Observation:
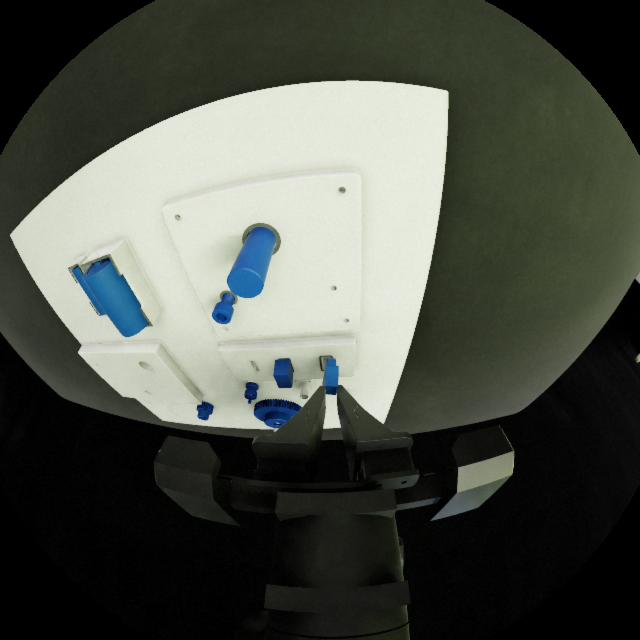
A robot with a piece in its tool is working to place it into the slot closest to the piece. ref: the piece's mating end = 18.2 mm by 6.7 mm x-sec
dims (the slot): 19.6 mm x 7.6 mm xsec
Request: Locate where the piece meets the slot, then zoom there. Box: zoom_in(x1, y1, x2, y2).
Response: zoom_in(290, 330, 390, 430)
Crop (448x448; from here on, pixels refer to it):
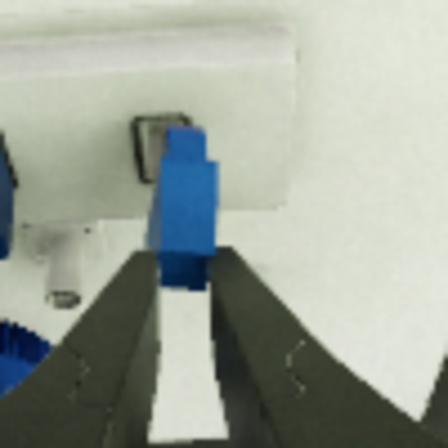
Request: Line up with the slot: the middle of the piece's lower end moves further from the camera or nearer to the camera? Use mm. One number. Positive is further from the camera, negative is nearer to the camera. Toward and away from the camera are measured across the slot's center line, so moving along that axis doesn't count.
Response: 9.8
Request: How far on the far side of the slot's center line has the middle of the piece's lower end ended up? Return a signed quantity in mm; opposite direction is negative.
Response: -9.8
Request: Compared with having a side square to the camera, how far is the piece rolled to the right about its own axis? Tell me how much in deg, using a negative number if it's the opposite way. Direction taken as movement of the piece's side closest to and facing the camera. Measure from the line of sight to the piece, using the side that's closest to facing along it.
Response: 11
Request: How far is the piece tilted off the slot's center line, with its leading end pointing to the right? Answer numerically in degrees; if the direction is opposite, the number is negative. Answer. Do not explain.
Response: 0
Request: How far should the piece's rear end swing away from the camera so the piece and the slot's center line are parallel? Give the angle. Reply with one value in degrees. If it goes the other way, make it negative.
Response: 12
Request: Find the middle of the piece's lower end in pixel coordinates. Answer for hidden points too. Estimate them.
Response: (178,163)
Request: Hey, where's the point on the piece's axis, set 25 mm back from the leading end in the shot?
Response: (182,267)
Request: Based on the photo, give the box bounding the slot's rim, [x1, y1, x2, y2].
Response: [140, 119, 186, 180]
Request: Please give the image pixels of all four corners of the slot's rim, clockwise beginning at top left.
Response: (140,122), (181,119), (186,177), (148,180)
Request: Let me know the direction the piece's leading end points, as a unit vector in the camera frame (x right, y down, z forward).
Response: [0.00, -0.54, 0.84]
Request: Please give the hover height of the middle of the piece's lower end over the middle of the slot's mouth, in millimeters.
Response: 9.6 mm
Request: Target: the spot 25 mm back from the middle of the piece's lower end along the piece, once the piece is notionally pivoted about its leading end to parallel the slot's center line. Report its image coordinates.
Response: (183,285)
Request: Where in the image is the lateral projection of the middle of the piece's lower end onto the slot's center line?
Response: (165,192)
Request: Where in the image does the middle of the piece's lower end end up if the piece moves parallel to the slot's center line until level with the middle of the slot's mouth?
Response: (176,120)
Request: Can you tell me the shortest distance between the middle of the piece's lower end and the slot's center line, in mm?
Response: 10.1 mm
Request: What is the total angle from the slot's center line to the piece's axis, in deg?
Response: 12°
